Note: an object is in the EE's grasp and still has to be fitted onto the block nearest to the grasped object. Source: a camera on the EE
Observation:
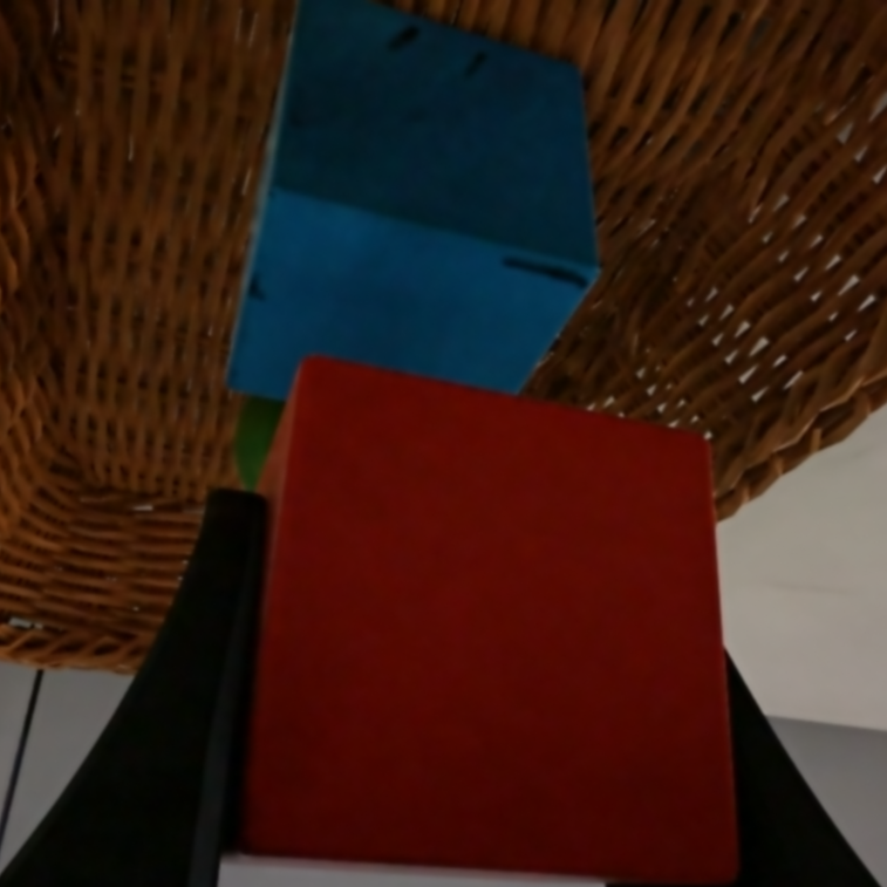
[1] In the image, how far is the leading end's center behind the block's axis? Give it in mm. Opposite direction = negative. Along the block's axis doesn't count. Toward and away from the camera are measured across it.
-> -13.0

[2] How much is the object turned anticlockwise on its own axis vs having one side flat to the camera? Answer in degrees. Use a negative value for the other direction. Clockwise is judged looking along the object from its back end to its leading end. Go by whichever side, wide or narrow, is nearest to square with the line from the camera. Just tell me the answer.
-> -16

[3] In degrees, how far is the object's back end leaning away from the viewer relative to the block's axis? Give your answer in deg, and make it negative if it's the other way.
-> +7

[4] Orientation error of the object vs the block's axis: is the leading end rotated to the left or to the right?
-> right

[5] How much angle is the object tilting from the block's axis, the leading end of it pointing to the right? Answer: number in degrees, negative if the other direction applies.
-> +2

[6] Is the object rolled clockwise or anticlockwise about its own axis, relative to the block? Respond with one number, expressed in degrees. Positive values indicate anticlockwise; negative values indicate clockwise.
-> +1

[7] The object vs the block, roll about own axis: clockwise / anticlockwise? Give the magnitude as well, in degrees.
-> anticlockwise, 1°

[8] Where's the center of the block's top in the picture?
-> (397, 338)

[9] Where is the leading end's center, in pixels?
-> (453, 472)

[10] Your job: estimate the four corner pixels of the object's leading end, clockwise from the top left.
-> (304, 346), (713, 430), (549, 553), (248, 506)

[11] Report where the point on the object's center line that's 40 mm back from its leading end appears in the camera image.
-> (435, 786)

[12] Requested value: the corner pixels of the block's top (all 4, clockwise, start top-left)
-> (267, 189), (604, 273), (488, 443), (222, 393)

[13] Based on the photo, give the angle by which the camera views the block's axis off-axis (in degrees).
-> 52°

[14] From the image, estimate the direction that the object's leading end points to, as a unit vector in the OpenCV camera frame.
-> [0.05, -0.90, 0.42]

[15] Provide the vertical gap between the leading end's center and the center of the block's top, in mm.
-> 32.8 mm

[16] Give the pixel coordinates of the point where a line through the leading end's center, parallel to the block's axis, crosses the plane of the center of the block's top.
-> (455, 287)

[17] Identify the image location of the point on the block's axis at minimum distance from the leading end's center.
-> (388, 516)

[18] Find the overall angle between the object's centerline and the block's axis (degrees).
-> 7°
